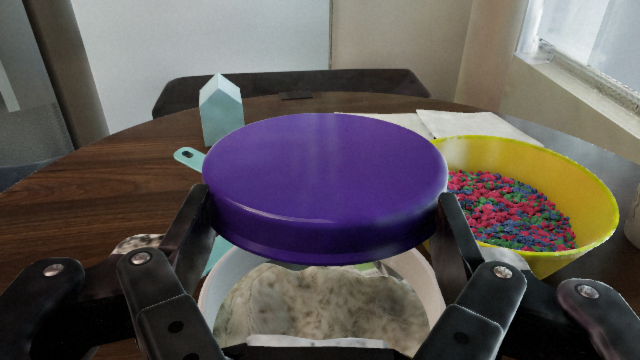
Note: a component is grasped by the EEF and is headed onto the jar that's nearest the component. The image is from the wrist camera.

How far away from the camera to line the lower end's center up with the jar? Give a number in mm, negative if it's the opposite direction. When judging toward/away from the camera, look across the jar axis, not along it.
-31.7
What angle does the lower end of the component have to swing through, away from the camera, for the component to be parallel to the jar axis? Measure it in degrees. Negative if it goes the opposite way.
4.2
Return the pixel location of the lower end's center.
(324, 187)
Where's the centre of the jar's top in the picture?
(322, 288)
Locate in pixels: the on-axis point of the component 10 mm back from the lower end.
(324, 165)
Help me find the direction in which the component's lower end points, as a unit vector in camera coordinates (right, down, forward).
[-0.01, 0.87, 0.49]
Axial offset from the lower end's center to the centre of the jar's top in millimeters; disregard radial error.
22.5 mm
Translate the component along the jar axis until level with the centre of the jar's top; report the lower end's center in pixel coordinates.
(323, 231)
